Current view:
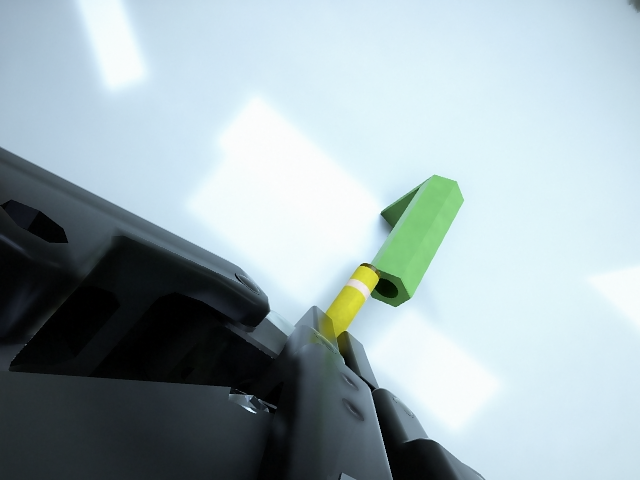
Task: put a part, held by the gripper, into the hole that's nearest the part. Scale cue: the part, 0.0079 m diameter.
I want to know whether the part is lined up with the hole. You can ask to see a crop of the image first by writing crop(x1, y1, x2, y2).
crop(290, 220, 450, 380)
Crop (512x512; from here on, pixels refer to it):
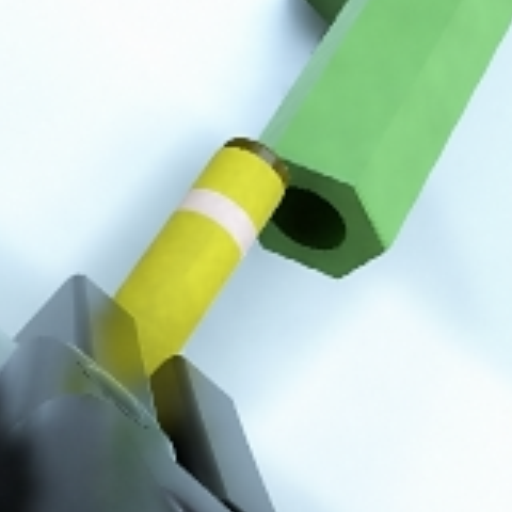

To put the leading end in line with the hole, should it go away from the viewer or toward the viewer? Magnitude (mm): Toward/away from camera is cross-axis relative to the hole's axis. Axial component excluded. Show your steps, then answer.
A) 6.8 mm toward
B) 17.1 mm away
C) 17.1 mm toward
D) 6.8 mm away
Leading end at (257, 162), hole at (306, 218)
Gap along the axis ≈ 2.4 mm
Pushed straight in, it lands at (267, 146)
Its miss has a component of 41.1 px toward the viewer
Scale that way ≈ 6.06 px/mm
Offset = 41.1 / 6.06 = 6.8 mm
Final answer: D

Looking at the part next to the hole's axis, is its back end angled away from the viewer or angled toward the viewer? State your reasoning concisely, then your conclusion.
If it were straight, the part would be seen about 52° from end-on
It's seen about 57° from end-on
Its back end leans 57 - 52 = 5° away from the viewer, so its leading end points toward the viewer
Final answer: Away

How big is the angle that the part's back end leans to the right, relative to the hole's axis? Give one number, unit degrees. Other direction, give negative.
-2
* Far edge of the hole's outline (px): (291, 239)
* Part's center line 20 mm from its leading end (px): (154, 313)
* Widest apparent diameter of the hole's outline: 88 px
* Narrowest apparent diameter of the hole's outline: 52 px
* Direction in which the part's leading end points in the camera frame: [0.53, -0.66, 0.53]
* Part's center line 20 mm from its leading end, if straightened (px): (163, 308)
